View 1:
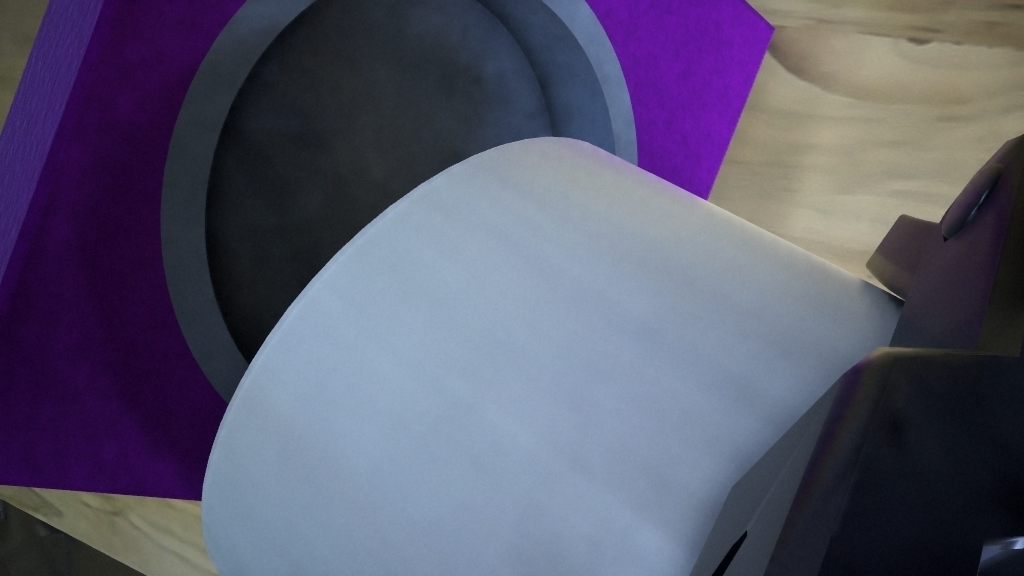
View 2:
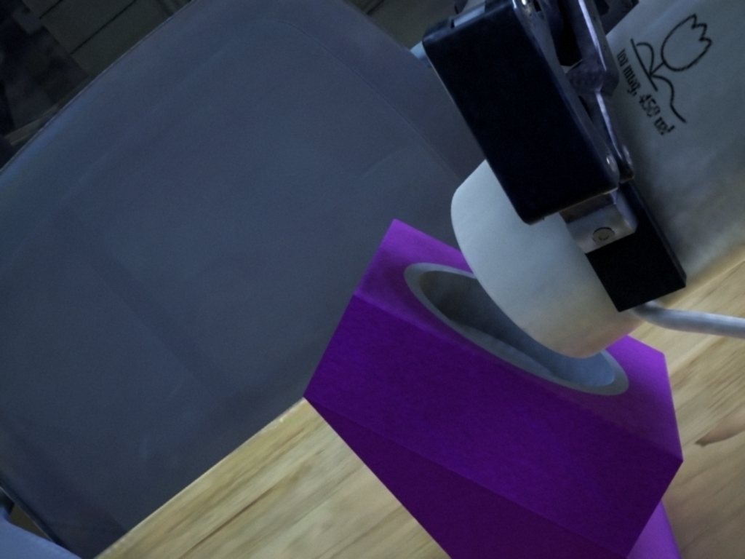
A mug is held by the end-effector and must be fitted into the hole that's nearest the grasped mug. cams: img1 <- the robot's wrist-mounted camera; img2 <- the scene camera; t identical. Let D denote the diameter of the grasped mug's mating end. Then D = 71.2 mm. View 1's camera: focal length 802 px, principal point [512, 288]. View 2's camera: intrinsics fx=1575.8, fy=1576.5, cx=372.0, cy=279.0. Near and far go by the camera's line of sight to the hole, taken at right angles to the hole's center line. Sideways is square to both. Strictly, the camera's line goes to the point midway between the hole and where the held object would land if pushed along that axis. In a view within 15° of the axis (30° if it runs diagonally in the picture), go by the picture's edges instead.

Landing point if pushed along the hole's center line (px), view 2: [493, 332]
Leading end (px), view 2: [526, 270]
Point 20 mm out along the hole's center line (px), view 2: [544, 274]
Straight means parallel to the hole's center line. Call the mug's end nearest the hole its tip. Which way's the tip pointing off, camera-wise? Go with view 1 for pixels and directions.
Toward the camera.
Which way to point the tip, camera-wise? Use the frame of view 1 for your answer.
Away from the camera.
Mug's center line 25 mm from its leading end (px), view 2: [583, 224]
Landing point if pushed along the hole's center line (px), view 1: [361, 321]
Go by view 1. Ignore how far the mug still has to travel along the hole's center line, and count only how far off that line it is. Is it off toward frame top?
No
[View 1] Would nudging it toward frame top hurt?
No
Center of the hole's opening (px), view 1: [445, 216]
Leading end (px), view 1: [445, 375]
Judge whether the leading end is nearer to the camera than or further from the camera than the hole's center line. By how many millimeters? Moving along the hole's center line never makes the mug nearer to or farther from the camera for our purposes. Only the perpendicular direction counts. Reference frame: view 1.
Nearer, 5.3 mm
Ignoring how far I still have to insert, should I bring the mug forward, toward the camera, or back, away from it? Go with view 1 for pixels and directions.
I should bring it back.
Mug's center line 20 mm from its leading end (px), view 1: [559, 477]
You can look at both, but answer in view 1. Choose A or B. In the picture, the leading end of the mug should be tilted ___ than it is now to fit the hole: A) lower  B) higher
A
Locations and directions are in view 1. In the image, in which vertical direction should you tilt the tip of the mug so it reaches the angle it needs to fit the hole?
Down
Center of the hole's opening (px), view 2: [516, 326]
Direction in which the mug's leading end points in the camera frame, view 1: [-0.70, -0.54, 0.46]
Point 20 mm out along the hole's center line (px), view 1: [525, 244]
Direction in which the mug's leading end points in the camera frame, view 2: [-0.66, 0.58, 0.48]
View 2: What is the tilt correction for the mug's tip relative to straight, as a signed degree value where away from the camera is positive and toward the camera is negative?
-12.7°
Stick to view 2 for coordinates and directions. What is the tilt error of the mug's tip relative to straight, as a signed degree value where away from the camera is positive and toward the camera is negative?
+12.7°
